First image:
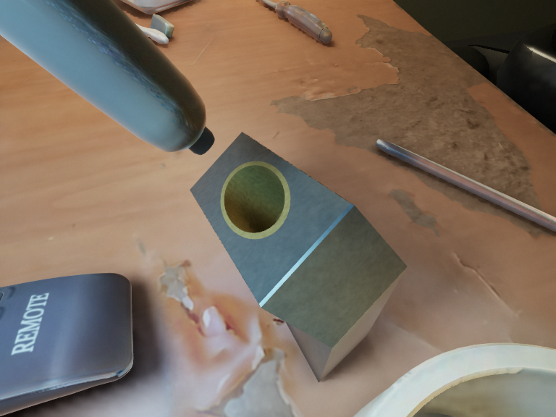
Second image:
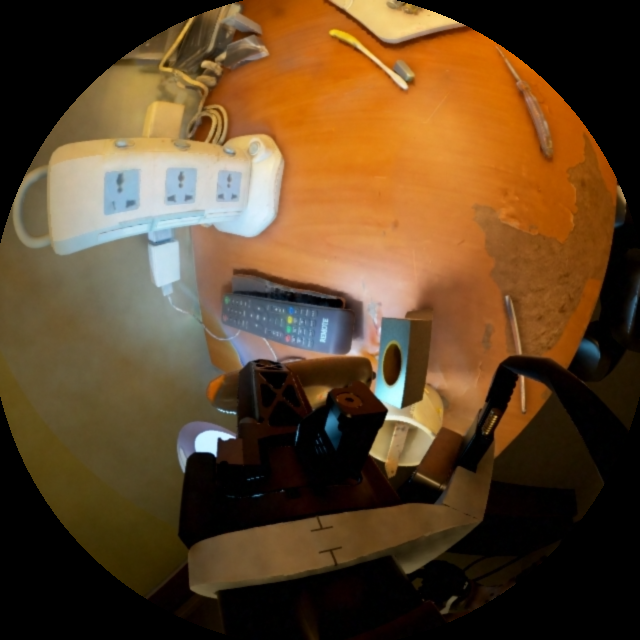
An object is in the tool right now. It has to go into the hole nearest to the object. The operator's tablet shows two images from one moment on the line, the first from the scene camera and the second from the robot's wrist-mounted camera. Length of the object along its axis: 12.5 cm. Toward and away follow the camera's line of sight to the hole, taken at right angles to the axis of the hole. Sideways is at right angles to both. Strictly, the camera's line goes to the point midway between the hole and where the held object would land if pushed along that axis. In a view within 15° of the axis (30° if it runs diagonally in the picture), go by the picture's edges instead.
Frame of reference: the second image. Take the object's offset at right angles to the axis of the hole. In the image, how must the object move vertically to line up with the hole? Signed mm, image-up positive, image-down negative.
+6 mm
